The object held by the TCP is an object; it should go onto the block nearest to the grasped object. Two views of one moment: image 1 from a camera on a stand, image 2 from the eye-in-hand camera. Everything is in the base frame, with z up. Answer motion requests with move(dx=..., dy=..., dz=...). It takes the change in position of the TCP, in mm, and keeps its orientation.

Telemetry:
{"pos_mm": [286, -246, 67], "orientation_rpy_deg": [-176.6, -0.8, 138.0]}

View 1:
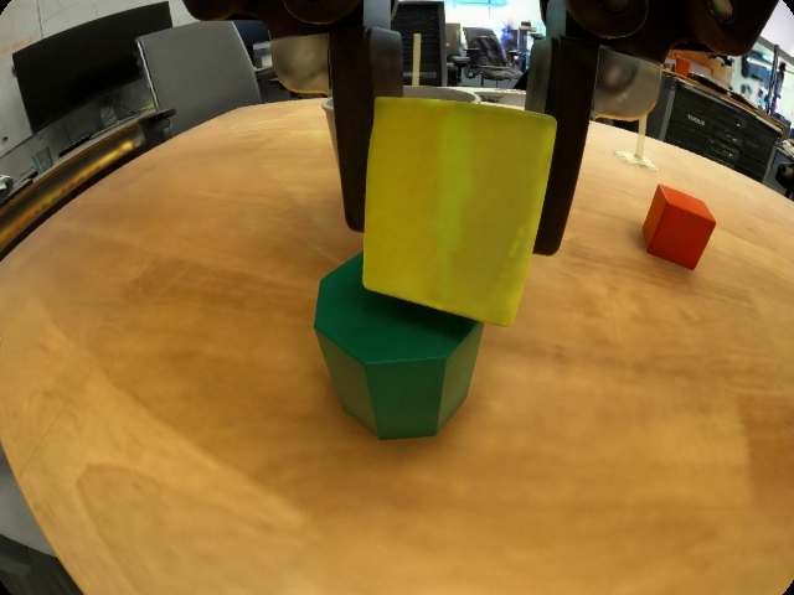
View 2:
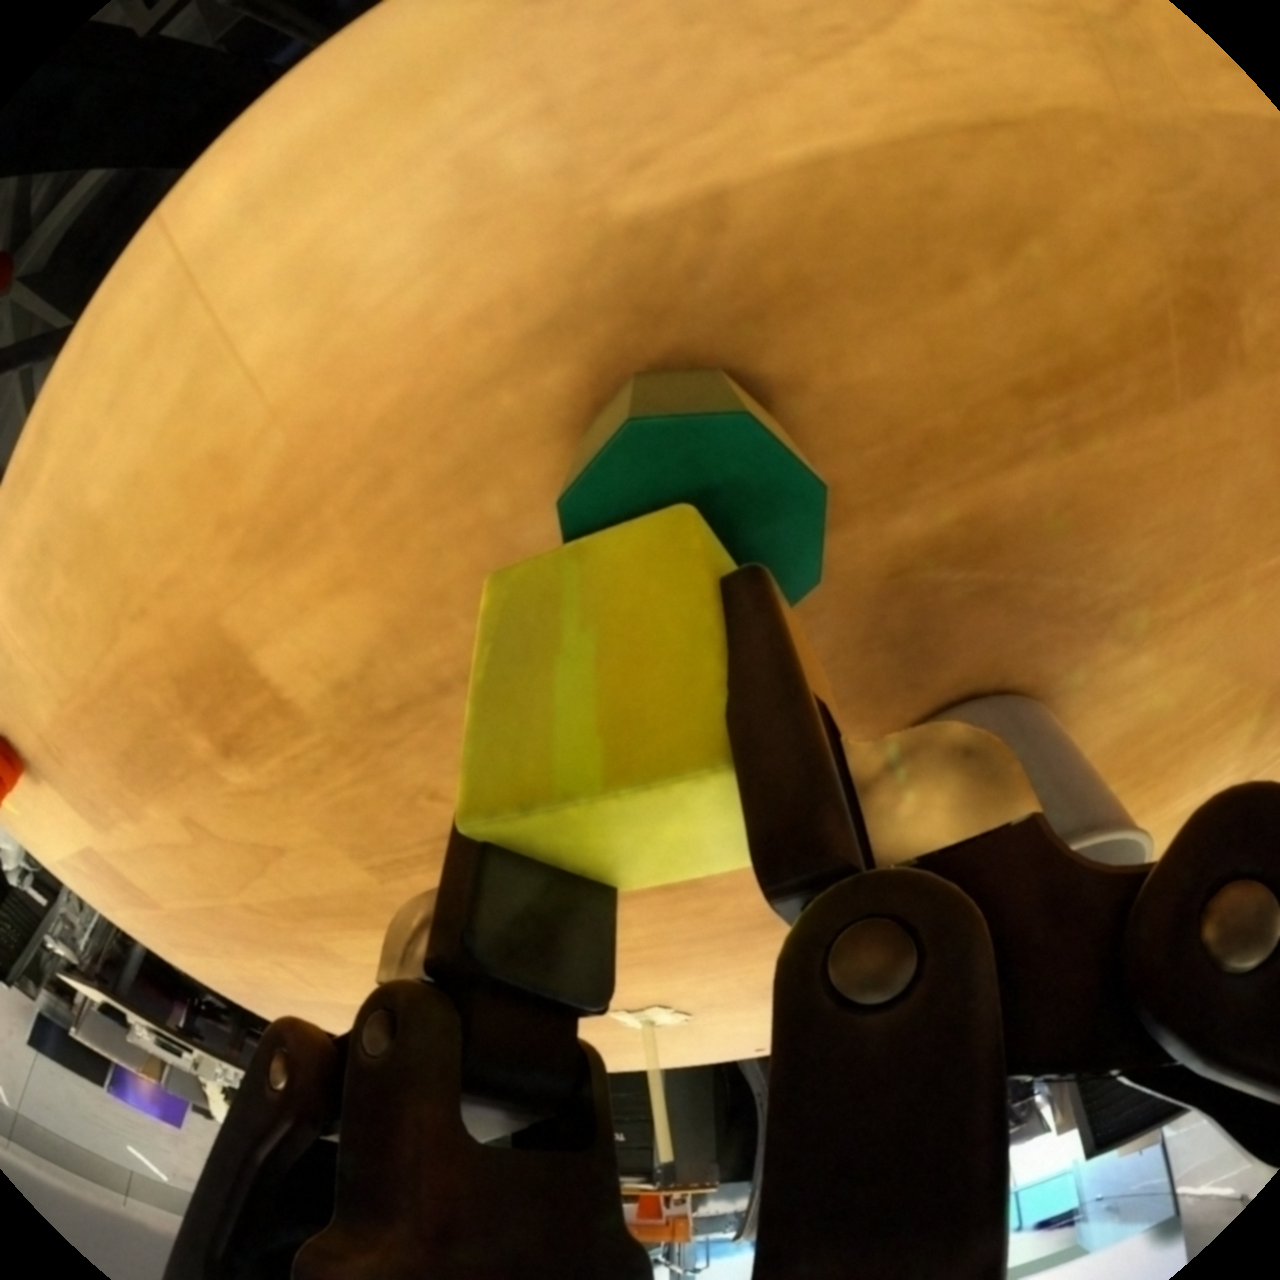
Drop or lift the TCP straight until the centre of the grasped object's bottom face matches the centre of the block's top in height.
move(dx=0, dy=0, dz=-6)

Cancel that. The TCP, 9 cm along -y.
move(dx=0, dy=-90, dz=0)
